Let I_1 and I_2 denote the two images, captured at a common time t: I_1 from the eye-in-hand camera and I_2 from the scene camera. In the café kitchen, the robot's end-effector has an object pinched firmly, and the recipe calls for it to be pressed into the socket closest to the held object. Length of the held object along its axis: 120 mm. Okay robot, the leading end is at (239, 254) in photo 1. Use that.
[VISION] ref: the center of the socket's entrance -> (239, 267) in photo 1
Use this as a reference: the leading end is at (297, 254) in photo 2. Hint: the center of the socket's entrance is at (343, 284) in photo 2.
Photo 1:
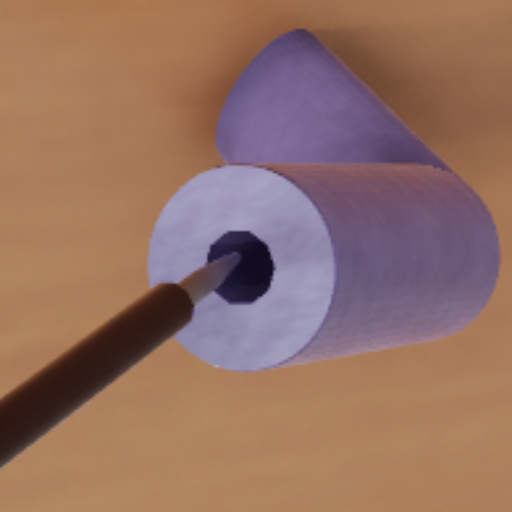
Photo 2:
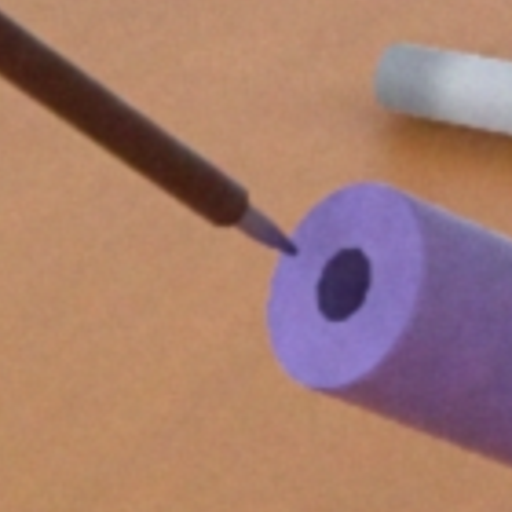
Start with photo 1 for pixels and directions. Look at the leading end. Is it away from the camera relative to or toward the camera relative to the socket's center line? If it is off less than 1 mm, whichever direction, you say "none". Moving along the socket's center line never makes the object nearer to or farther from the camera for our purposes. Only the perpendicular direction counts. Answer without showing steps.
Toward

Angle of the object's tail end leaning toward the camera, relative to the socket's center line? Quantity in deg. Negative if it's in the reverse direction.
-5.2

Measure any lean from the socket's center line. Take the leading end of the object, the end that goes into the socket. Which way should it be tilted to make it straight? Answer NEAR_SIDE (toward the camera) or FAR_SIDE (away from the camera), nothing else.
FAR_SIDE

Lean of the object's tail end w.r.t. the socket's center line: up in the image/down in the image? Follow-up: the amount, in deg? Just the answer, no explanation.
Down, 17.0°

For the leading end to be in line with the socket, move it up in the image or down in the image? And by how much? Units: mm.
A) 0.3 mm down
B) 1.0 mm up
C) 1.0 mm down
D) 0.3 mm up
C

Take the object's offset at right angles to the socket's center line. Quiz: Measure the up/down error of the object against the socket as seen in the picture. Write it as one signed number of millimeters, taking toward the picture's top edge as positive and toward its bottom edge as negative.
+1.0 mm
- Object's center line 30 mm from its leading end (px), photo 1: (54, 392)
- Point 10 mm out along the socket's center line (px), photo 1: (188, 271)
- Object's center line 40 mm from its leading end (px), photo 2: (45, 76)
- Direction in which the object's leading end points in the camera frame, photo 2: [0.45, 0.40, 0.80]
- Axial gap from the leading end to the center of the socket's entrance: 4.0 mm
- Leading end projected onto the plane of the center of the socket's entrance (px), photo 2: (332, 269)
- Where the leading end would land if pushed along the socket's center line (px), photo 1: (259, 253)
